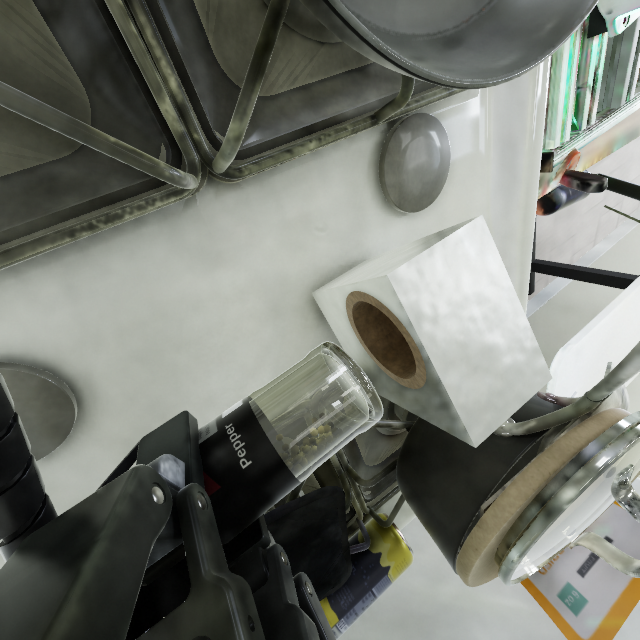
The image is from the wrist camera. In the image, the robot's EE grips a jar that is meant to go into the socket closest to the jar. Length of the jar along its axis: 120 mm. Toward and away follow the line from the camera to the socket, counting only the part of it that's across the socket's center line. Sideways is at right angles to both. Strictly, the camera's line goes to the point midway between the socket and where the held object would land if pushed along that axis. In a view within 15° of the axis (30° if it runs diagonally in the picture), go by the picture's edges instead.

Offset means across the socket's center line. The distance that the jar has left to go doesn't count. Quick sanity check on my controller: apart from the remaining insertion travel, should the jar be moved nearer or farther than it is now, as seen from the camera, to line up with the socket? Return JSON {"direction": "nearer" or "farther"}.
{"direction": "farther"}
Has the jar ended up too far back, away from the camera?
No
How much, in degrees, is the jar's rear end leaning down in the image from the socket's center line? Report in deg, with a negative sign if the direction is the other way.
1.1
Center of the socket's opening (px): (380, 340)
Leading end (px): (354, 376)
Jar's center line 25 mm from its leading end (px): (311, 408)
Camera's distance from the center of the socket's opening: 15.2 cm
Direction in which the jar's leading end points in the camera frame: [0.81, -0.54, 0.24]
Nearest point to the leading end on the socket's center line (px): (344, 366)
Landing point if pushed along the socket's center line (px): (392, 349)
